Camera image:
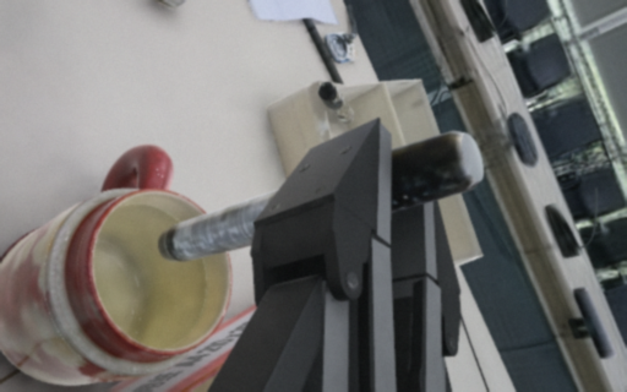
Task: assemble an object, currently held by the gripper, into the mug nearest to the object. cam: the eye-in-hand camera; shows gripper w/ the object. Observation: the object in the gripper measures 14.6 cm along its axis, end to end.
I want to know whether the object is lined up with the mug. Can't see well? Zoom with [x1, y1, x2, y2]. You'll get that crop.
[0, 82, 310, 392]
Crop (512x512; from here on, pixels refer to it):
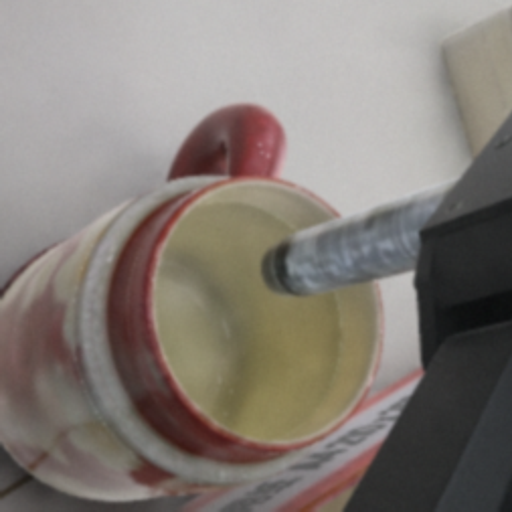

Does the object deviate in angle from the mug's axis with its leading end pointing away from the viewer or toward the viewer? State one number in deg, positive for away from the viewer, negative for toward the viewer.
6

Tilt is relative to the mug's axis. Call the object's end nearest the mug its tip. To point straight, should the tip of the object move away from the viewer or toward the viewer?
toward

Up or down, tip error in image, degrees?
Up 4°
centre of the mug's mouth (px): (282, 306)
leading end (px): (283, 270)
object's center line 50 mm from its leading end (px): (396, 237)
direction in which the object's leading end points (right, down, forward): [-0.74, 0.23, 0.63]
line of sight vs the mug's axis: 37 degrees
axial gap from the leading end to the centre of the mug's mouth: 4.2 mm
